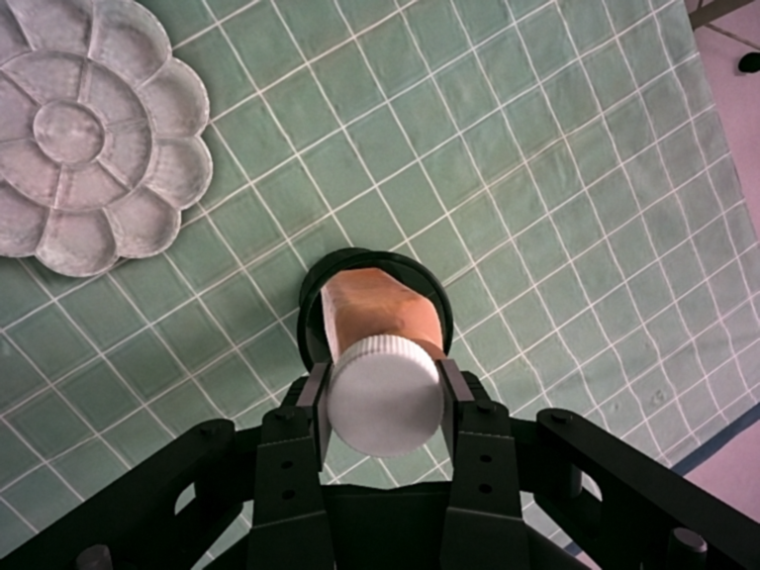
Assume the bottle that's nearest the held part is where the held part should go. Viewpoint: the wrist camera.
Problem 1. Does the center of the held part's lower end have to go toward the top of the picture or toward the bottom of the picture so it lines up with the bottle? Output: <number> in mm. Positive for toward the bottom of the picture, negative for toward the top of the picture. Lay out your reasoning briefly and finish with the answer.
Leading end at (384, 386), bottle at (410, 380)
Gap along the axis ≈ 6.0 mm
Pushed straight on, it lands at (381, 379)
Its miss has a component of 3.0 px toward the top of the picture
Scale that way ≈ 2.4 px/mm
Offset = 3.0 / 2.4 = 1.2 mm
So: +1.2

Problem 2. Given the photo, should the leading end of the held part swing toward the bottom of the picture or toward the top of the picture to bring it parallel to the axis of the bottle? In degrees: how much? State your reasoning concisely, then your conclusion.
Leading end at (384, 386)
10 mm back along its center line: (385, 398)
If it were straight, that would be at (390, 397)
The difference has a component of 1.0 px toward the bottom of the picture
At about 2.67 px/mm, that's 1.0 / 2.67 = 0.4 mm
Its rear end leans asin(0.4 / 10) = 2° that way, so its leading end points toward the top of the picture
So: 2° down

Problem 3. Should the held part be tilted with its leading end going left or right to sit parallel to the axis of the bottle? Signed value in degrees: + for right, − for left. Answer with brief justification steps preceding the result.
Leading end at (384, 386)
10 mm back along its center line: (385, 398)
If it were straight, that would be at (390, 397)
The difference has a component of 5.7 px left
At about 2.78 px/mm, that's 5.7 / 2.78 = 2.1 mm
Its rear end leans asin(2.1 / 10) = 12° that way, so its leading end points right
So: -12

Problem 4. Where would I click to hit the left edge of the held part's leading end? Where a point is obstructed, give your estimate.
(330, 385)

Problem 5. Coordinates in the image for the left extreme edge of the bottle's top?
(367, 384)

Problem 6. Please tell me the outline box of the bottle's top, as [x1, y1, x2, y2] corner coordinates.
[368, 338, 451, 420]

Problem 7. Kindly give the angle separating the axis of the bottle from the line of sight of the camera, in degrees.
28

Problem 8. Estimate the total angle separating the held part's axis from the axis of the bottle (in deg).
12
